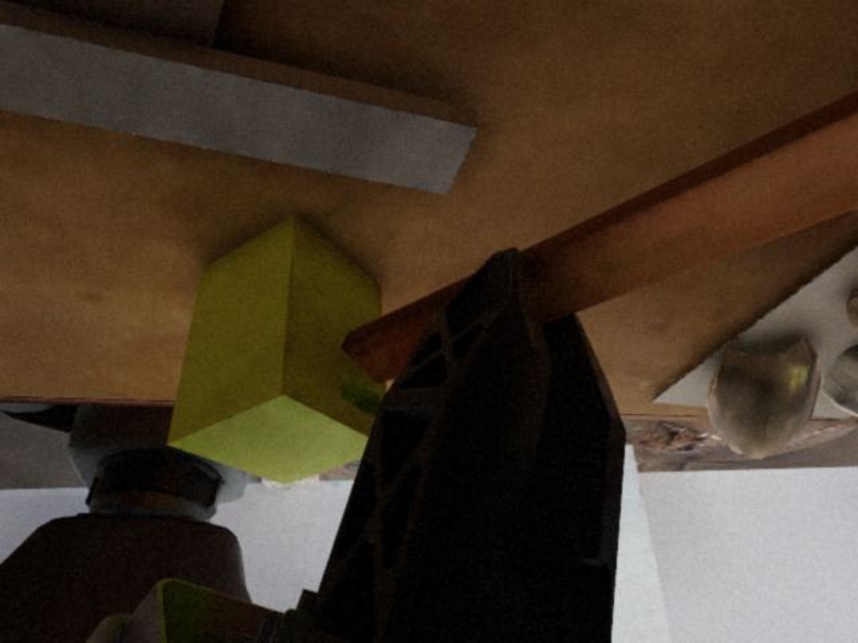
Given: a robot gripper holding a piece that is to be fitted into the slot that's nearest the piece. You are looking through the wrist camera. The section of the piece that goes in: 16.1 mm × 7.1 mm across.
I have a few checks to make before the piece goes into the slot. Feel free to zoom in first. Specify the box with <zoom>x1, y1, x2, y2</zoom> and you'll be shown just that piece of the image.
<zoom>250, 280, 440, 470</zoom>
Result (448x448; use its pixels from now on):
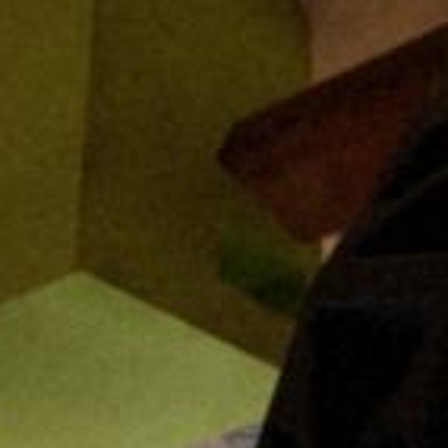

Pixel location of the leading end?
[271, 183]

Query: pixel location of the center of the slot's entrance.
[262, 274]

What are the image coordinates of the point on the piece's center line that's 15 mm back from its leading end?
[360, 145]

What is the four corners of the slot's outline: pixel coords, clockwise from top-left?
[216, 216], [304, 269], [306, 328], [216, 278]

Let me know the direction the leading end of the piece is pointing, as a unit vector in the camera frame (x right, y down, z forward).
[-0.73, 0.32, 0.60]

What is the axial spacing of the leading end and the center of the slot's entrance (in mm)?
5.0

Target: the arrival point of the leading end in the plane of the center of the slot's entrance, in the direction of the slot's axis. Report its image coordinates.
[237, 197]

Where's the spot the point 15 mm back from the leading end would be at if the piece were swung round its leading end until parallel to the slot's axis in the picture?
[376, 137]

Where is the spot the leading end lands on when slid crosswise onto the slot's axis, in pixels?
[296, 260]

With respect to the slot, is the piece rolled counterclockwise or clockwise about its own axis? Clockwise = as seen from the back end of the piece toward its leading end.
clockwise

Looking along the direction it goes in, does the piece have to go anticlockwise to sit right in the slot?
Yes

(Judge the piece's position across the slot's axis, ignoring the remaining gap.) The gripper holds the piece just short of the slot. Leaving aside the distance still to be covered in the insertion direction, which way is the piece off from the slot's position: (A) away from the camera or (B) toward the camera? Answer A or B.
A

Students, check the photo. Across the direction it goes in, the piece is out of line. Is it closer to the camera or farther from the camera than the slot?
Farther

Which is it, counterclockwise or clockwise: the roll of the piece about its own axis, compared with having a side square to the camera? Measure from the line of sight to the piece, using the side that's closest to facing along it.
counterclockwise

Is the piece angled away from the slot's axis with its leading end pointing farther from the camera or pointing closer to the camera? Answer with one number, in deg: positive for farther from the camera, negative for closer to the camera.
14
